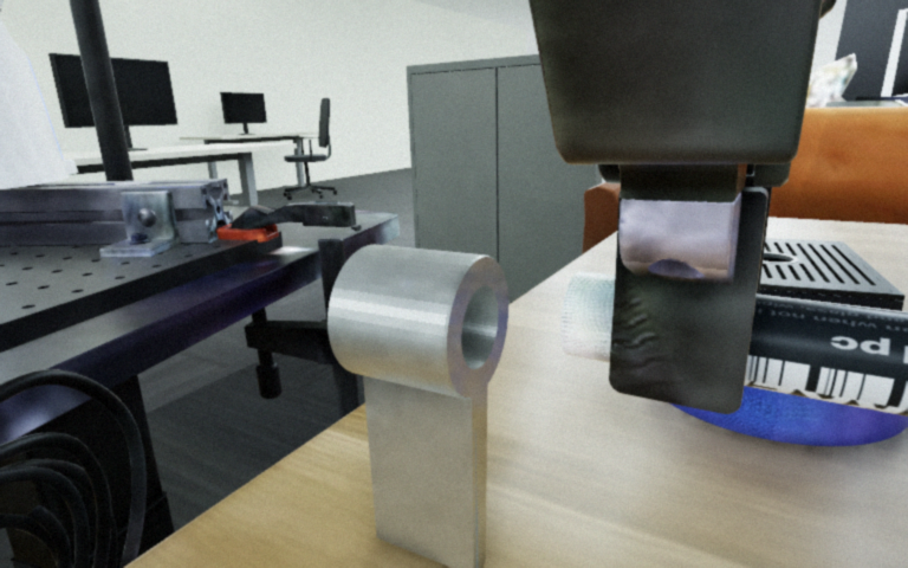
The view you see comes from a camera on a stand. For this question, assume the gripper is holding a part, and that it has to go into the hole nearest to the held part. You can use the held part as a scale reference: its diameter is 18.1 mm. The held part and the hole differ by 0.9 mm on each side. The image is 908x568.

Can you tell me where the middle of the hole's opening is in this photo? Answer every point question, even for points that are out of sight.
(481, 327)
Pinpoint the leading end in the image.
(573, 312)
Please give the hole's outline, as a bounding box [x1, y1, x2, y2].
[461, 285, 498, 369]
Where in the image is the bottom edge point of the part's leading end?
(567, 354)
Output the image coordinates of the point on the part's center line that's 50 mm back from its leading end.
(855, 355)
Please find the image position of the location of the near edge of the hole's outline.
(462, 325)
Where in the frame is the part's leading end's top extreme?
(580, 271)
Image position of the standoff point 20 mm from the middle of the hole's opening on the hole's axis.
(563, 340)
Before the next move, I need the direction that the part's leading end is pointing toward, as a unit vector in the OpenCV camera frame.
[-0.87, -0.12, 0.48]
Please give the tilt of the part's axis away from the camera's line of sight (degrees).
74°
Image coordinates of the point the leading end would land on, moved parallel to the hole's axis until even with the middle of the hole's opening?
(482, 300)
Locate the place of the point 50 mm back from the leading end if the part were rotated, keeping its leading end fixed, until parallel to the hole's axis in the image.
(855, 351)
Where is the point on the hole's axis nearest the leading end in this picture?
(571, 342)
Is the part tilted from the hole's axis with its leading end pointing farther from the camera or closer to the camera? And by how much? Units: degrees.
Farther, 1°
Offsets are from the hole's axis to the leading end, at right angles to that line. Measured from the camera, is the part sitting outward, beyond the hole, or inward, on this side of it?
Inward
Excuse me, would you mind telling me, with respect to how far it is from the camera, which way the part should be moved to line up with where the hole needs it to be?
Farther from the camera
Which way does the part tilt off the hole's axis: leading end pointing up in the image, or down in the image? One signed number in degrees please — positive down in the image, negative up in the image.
-1
